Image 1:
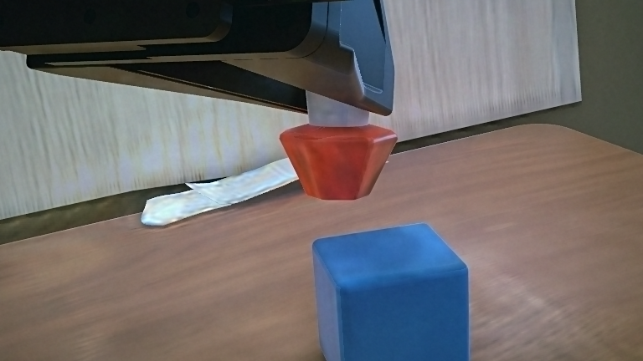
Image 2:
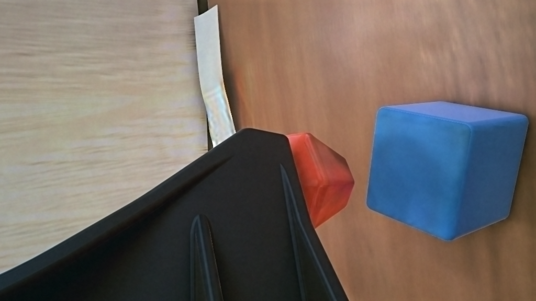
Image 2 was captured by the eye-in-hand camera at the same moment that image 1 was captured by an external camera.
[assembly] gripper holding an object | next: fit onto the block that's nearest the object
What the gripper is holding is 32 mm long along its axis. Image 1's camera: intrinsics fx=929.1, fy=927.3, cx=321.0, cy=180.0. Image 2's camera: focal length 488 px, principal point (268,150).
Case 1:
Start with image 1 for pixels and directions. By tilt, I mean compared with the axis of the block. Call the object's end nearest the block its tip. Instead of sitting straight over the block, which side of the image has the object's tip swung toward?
Left
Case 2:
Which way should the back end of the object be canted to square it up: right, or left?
It should be canted left.
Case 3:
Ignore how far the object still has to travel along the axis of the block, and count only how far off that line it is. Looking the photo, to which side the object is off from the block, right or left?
Left
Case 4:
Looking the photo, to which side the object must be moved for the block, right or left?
Right
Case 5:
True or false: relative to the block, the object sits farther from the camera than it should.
True
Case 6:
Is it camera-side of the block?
No.
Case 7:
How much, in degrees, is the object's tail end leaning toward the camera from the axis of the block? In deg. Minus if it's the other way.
-11.5
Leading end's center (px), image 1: (338,196)
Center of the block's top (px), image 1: (386,250)
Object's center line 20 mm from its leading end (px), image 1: (338,115)
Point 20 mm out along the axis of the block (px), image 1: (382,170)
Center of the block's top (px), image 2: (410,171)
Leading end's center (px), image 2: (337,182)
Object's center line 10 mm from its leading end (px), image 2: (308,182)
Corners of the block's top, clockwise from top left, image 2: (375,104), (471,125), (450,245), (362,208)
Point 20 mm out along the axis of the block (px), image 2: (359,183)
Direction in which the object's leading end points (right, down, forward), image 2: [0.87, 0.04, 0.49]
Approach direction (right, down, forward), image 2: [0.78, -0.11, 0.61]
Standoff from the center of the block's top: 0.86 cm
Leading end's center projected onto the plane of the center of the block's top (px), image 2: (358,178)
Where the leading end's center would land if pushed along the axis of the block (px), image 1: (340,227)
